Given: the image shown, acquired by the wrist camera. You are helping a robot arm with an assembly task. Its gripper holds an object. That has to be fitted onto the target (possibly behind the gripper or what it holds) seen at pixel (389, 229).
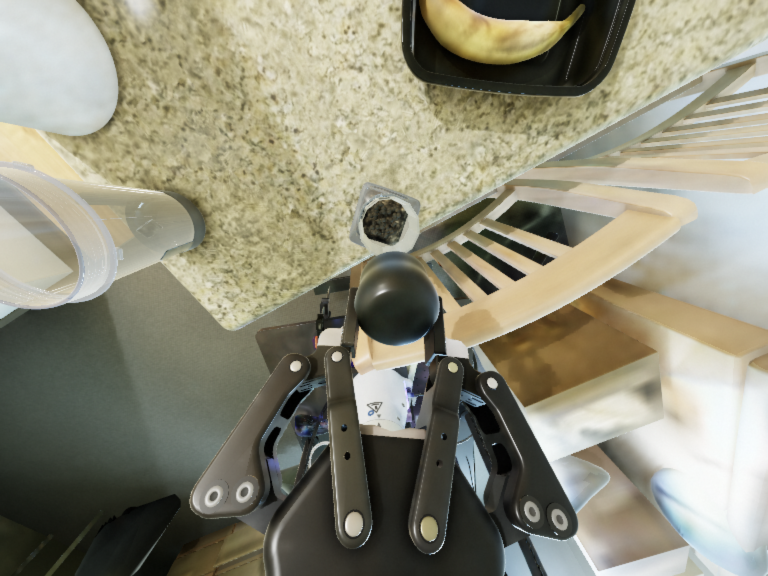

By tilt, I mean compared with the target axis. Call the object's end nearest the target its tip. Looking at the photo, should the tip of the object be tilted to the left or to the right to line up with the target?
To the left.
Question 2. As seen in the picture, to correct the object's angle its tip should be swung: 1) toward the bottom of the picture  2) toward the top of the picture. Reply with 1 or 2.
1
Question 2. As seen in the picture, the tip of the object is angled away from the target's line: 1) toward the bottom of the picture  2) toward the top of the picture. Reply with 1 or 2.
2
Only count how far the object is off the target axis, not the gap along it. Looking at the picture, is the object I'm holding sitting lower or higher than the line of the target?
lower
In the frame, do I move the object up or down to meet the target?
up
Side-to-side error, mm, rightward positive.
3 mm
